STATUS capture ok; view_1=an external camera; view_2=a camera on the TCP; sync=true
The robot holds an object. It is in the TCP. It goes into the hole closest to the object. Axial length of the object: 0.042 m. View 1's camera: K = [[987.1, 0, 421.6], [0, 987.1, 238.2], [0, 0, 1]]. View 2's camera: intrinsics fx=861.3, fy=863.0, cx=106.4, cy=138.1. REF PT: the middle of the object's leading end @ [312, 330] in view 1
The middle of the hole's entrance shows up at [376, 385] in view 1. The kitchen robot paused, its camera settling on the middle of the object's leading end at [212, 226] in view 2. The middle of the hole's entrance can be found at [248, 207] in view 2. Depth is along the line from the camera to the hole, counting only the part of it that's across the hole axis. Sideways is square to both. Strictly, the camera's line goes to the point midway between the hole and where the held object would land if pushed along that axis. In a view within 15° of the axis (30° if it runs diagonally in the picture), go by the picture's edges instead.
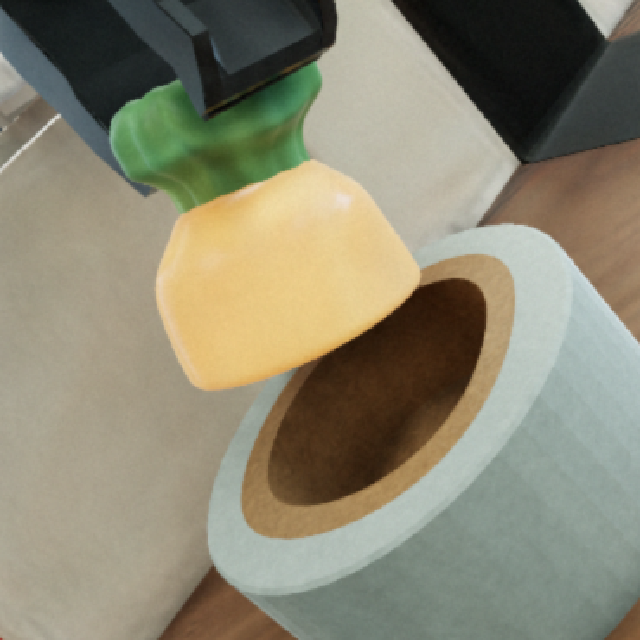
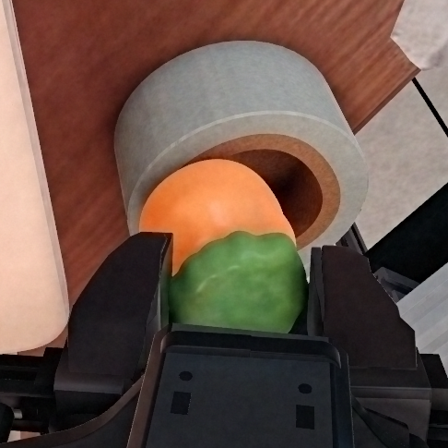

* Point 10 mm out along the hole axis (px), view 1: [332, 340]
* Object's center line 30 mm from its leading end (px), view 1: [226, 153]
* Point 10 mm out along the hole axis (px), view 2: [257, 234]
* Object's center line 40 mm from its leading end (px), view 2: [241, 306]
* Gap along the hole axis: 8.3 mm
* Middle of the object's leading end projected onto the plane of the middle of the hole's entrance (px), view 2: [206, 204]
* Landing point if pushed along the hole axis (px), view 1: [346, 365]

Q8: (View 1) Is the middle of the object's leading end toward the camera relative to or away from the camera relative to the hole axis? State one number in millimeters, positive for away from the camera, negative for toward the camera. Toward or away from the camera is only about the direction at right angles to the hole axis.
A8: 12.3

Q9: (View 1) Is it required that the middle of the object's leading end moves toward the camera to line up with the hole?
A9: Yes

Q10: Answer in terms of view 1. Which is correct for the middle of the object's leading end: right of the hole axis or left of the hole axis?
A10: Left

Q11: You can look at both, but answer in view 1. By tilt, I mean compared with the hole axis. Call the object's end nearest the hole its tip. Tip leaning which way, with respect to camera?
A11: Toward the camera.

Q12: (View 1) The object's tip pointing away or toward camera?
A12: toward

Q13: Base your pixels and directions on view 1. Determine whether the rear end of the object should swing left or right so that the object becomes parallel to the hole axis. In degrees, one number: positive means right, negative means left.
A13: -19

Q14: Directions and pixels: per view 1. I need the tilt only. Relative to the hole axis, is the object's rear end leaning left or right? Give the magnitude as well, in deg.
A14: Right, 19 degrees

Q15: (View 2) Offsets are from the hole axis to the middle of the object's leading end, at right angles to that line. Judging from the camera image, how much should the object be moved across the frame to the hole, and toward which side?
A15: 10.8 mm toward the right
